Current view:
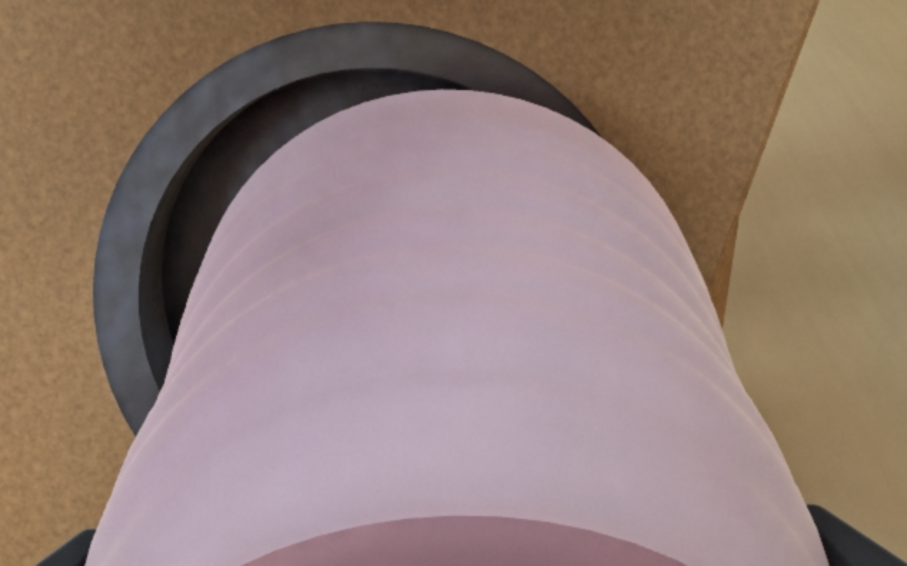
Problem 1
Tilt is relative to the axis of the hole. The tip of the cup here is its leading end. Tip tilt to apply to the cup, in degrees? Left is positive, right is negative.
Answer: +2°
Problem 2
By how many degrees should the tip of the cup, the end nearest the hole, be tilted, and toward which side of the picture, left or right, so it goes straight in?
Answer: 2° to the left
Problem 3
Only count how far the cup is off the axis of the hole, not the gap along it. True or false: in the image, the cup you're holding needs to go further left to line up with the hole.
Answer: True
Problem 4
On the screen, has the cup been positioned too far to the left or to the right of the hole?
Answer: It has been positioned too far to the right.
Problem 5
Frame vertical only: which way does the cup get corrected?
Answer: Toward the top
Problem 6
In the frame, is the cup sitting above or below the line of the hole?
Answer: Below
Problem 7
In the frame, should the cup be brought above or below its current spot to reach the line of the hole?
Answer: Above
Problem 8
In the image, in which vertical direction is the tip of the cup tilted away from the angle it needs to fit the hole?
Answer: Up
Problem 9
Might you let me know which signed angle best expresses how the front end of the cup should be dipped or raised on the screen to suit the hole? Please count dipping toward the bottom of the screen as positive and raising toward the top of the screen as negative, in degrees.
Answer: +8°
